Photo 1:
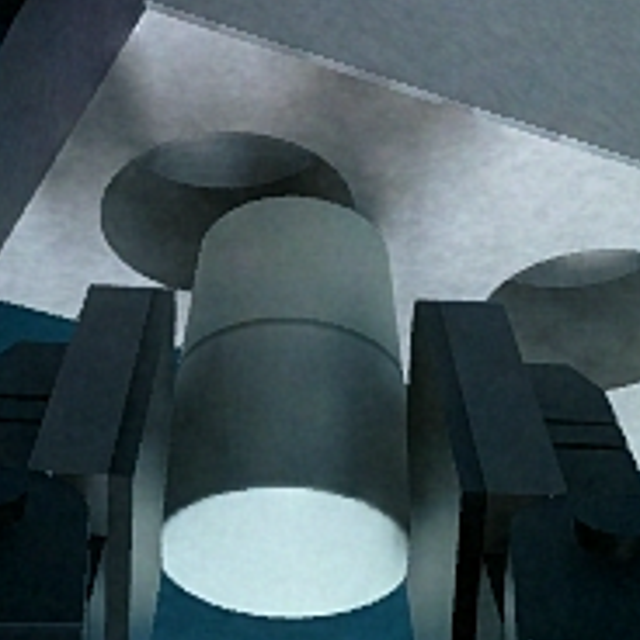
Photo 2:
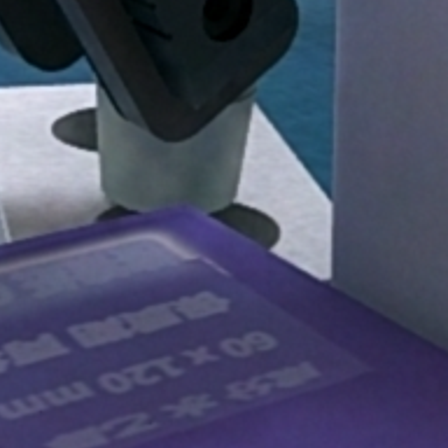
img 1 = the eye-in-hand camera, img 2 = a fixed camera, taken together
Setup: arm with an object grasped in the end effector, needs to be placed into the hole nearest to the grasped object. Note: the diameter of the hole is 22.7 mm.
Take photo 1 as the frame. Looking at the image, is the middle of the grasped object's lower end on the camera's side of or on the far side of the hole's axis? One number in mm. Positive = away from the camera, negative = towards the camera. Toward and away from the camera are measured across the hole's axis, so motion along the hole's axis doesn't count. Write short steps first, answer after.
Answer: Photo 1: leading end at [294, 254], hole at [227, 217]
Photo 2: leading end at [168, 190], hole at [185, 229]
Let g be the gap along the axis, d the offset away from photo 1's camera, and s the offset to the right in photo 1
s ≈ 5.9 mm
In photo 1 it looks 3.3 mm out along the axis: 0.77 g + 0.64 d - 0.01 s = 3.3
In photo 2 it looks -2.1 mm across the axis (right is positive): 0.79 d - 0.61 s = -2.1
Solving: g = 2.8 mm, d = 1.9 mm
So: +1.9

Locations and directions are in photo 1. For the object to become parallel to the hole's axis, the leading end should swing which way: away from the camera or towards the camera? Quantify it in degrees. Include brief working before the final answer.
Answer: If it were straight, the object would be seen about 51° from end-on
It's seen about 52° from end-on
Its rear end leans 52 - 51 = 1° away from the camera, so its leading end points towards the camera
So: Away, 1 degree

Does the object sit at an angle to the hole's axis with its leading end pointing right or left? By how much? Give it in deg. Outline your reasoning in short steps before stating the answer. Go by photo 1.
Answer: Leading end at [294, 254]
30 mm back along its center line: [284, 557]
If it were straight, that would be at [306, 554]
The difference has a component of 22.6 px left
At about 12.87 px/mm, that's 22.6 / 12.87 = 1.8 mm
Its rear end leans asin(1.8 / 30) = 3° that way, so its leading end points right
So: Right, 3 degrees
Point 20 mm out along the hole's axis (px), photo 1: [229, 404]
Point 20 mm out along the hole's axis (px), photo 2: [188, 66]
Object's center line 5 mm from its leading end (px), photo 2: [171, 151]
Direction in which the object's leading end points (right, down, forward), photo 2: [-0.05, 0.91, 0.41]
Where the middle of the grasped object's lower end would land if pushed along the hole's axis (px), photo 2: [168, 211]
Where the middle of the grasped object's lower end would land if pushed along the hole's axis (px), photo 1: [293, 229]

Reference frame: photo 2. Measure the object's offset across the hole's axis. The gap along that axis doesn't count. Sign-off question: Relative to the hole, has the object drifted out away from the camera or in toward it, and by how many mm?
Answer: Out away from the camera, 5.9 mm

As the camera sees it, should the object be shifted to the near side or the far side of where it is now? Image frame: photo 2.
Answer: the near side
